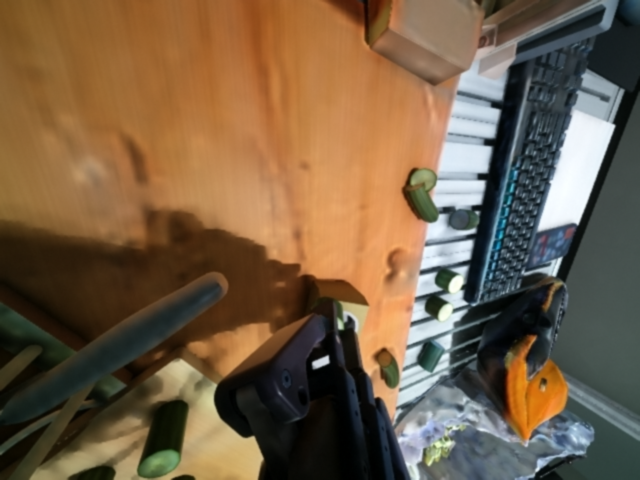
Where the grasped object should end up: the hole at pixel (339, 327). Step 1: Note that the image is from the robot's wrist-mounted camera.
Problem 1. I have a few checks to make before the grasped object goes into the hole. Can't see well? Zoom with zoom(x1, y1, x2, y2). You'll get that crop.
zoom(250, 260, 360, 370)
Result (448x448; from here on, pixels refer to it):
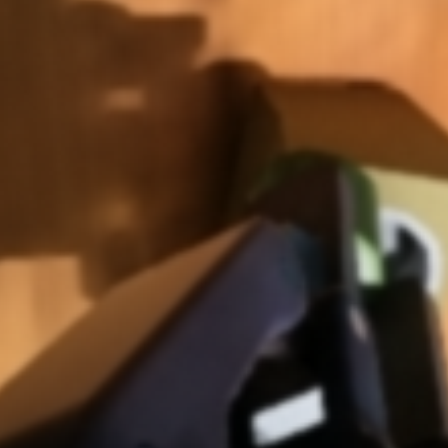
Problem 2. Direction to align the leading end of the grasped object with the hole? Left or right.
Right
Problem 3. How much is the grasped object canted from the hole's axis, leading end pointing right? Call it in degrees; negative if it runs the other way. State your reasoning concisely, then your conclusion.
Leading end at (312, 205)
10 mm back along its center line: (311, 234)
If it were straight, that would be at (317, 231)
The difference has a component of 7.0 px left
At about 4.53 px/mm, that's 7.0 / 4.53 = 1.5 mm
Its tail end leans asin(1.5 / 10) = 9° that way, so its leading end points right
=> 9
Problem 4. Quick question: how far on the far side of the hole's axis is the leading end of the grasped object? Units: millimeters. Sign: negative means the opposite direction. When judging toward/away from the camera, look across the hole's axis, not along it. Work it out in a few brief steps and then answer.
Leading end at (312, 205), hole at (363, 274)
Gap along the axis ≈ 3.7 mm
Pushed straight in, it lands at (310, 196)
Its miss has a component of 88.5 px towards the camera
Scale that way ≈ 3.6 px/mm
Offset = 88.5 / 3.6 = 24.6 mm
=> -24.6
